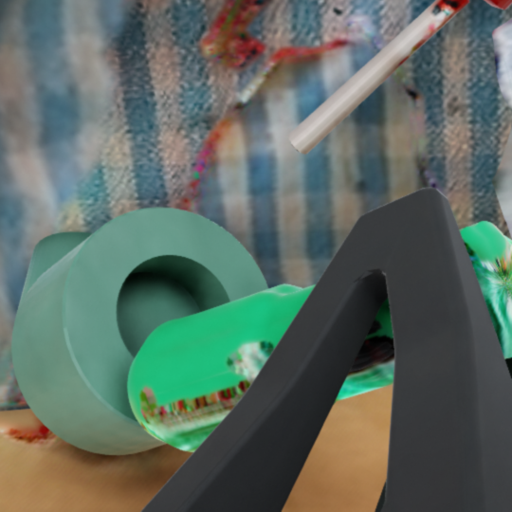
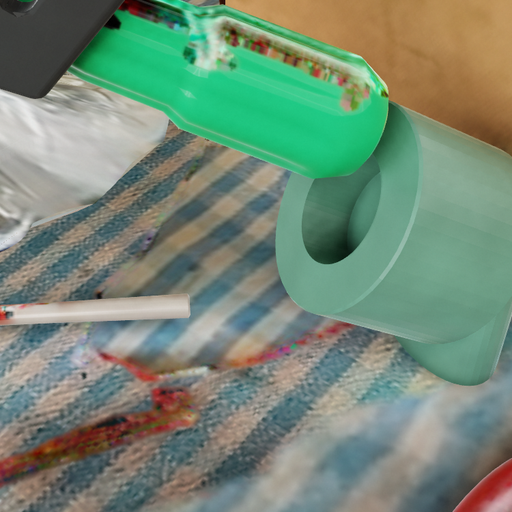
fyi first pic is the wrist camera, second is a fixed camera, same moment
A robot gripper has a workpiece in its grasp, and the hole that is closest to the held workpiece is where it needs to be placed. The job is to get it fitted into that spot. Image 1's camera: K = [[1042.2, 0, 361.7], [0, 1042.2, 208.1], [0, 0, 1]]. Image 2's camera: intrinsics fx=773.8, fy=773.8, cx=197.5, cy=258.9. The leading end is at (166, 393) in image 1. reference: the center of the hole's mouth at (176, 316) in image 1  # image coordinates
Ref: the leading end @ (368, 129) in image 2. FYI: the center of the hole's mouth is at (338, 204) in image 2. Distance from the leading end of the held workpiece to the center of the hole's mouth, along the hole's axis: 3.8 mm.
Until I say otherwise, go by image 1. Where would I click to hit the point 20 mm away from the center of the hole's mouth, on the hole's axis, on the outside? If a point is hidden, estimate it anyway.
(224, 290)

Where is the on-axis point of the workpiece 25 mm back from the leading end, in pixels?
(255, 363)

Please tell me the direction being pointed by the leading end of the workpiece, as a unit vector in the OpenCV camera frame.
[-0.72, 0.31, 0.62]

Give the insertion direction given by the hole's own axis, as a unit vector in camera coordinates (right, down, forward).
[-0.57, 0.31, 0.76]

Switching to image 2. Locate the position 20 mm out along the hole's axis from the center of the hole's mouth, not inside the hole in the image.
(256, 176)

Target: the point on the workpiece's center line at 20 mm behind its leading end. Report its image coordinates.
(273, 95)

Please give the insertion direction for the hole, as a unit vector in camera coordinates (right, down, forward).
[0.86, 0.24, 0.44]

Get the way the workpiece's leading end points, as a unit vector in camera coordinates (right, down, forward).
[0.93, 0.28, 0.24]

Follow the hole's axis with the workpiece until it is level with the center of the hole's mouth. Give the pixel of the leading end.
(383, 136)

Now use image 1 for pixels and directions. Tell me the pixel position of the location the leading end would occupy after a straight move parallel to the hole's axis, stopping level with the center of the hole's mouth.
(157, 396)

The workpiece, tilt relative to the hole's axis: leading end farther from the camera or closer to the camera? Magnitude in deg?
12° closer

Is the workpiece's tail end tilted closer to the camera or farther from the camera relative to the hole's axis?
Farther

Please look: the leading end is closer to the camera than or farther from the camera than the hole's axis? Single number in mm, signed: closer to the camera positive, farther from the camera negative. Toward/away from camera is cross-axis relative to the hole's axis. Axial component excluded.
10.9

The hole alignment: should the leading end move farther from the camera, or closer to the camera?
Farther

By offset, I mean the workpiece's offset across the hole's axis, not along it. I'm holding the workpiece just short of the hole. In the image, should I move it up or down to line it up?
up

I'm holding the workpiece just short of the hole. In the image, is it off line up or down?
down

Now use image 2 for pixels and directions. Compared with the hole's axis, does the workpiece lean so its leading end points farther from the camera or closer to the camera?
Closer

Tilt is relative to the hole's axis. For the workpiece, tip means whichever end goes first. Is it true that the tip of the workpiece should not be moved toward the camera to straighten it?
Yes
